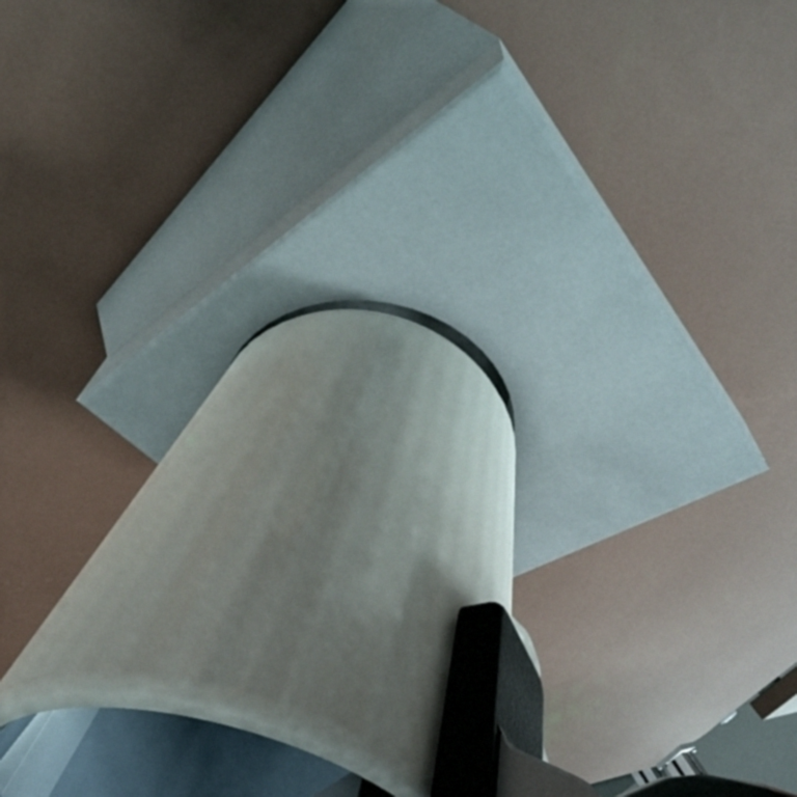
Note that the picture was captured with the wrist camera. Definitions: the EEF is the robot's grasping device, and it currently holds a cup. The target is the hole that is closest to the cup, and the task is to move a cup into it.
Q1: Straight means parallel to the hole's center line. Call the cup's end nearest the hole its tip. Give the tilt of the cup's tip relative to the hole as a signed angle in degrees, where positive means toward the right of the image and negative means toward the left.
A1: +6°
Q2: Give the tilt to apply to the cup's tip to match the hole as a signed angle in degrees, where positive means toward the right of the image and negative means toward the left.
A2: -6°
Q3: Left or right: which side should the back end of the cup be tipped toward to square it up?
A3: Right
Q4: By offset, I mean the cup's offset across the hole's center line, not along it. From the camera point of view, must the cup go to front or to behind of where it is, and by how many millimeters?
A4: To behind, 1.0 mm
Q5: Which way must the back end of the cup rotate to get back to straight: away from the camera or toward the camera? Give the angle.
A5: Away from the camera, 2°
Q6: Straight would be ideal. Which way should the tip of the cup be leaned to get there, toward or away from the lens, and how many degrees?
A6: Toward the lens, 2°
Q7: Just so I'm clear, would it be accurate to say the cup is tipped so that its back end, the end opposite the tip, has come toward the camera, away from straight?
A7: Yes
